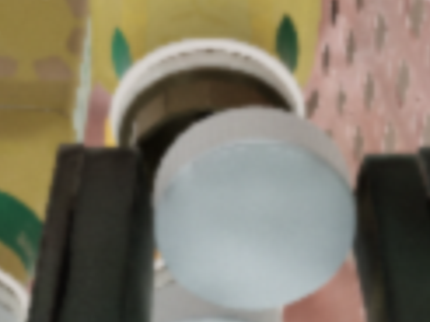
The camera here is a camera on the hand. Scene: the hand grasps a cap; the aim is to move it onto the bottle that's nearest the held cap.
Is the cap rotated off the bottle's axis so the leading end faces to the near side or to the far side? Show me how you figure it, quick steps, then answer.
If it were straight, the cap would be seen about 44° from end-on
It's seen about 32° from end-on
Its back end leans 44 - 32 = 12° to the near side, so its leading end points to the far side
So: Far side
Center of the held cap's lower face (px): (253, 194)
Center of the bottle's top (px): (210, 168)
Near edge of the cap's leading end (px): (248, 106)
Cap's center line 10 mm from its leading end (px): (256, 222)
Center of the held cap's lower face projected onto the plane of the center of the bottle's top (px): (250, 165)
